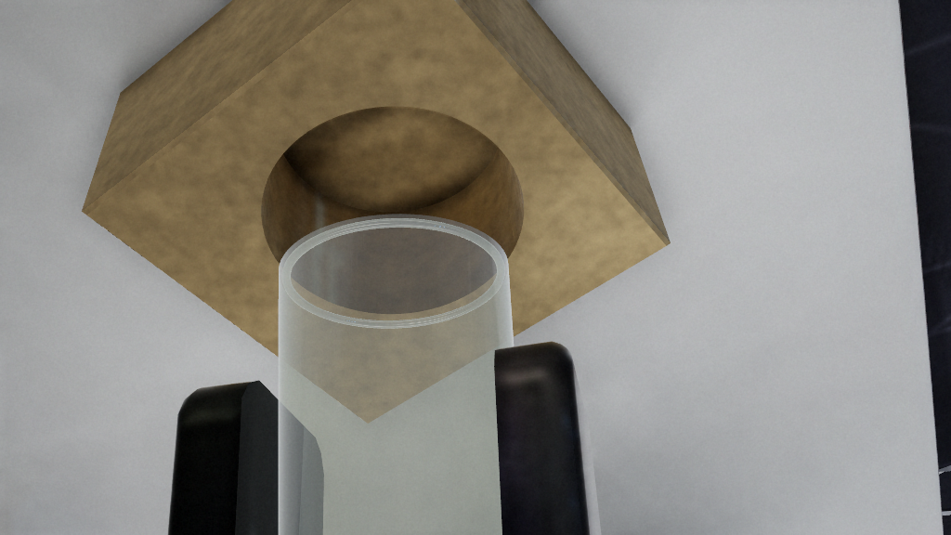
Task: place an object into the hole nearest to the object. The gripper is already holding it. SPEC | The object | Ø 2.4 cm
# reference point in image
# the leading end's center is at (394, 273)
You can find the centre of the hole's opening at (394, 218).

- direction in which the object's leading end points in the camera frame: [-0.07, -0.88, 0.48]

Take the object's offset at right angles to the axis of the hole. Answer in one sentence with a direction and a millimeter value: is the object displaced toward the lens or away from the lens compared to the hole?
It is displaced 3 mm away from the lens.

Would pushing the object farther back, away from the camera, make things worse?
Yes

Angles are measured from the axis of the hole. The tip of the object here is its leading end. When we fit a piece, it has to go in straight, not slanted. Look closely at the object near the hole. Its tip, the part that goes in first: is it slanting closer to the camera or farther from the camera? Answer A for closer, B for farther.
A

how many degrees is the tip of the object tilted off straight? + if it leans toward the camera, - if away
+20.7°
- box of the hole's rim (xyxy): [261, 106, 523, 314]
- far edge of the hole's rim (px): (397, 314)
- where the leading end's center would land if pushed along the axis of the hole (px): (393, 241)
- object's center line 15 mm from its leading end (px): (399, 407)
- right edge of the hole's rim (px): (523, 214)
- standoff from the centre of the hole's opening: 5 mm
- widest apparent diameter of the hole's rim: 262 px
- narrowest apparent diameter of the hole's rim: 207 px
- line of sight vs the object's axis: 61.6 degrees
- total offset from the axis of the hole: 3 mm
